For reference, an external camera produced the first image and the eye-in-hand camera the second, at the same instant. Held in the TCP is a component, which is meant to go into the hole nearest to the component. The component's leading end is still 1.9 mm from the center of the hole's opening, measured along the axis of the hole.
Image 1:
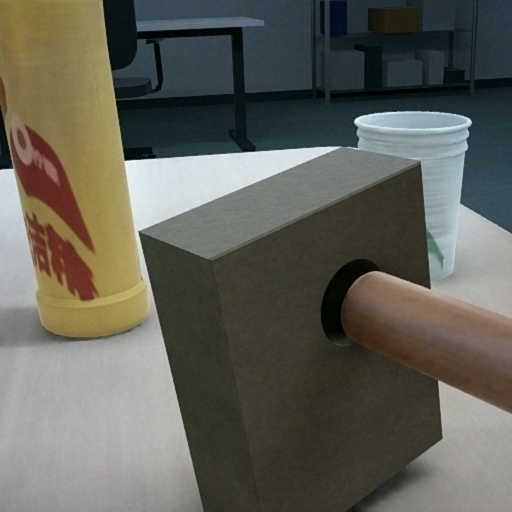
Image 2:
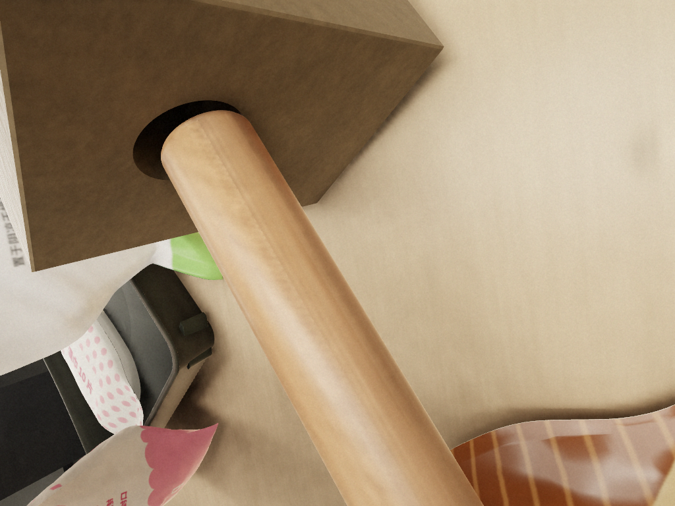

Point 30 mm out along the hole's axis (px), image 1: [424, 329]
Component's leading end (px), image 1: [365, 305]
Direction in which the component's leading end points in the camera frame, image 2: [-0.51, -0.84, 0.18]
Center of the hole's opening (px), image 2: [193, 144]
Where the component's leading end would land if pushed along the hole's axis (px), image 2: [202, 135]
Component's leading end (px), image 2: [205, 141]
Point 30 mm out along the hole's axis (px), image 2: [246, 238]
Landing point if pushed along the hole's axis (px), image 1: [361, 304]
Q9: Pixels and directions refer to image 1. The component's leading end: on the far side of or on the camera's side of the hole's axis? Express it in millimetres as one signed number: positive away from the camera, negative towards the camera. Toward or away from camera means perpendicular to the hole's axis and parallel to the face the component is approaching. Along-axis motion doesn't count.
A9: 4
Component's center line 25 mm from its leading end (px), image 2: [251, 220]
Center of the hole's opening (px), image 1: [354, 302]
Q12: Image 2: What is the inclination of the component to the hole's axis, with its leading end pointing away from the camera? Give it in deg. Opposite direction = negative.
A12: -1.2
